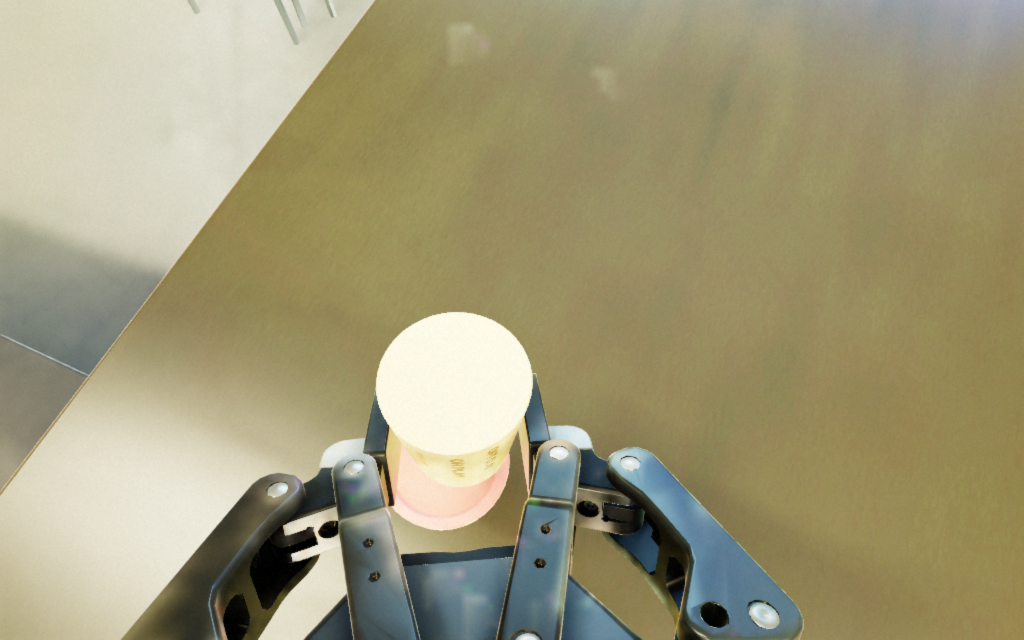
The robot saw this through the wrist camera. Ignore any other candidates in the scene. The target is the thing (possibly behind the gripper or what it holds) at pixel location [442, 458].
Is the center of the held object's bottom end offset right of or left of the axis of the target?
right
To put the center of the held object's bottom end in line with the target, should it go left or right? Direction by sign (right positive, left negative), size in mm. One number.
-9.9
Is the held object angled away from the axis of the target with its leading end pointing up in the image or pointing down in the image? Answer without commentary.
down
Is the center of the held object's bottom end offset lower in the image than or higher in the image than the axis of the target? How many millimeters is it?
higher, 4.1 mm
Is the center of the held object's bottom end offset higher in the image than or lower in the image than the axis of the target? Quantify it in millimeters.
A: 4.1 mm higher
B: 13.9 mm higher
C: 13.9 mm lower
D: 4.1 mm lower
A
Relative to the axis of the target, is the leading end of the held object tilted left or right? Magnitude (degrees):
left, 4°
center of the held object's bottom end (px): (461, 436)
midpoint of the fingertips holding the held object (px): (458, 397)
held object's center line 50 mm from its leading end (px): (455, 381)
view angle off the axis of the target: 13°
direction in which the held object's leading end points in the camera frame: [-0.04, 0.51, 0.86]
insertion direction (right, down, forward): [0.03, 0.40, 0.92]
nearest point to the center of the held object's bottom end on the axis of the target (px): (434, 448)
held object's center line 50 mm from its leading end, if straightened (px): (442, 401)
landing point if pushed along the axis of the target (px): (467, 448)
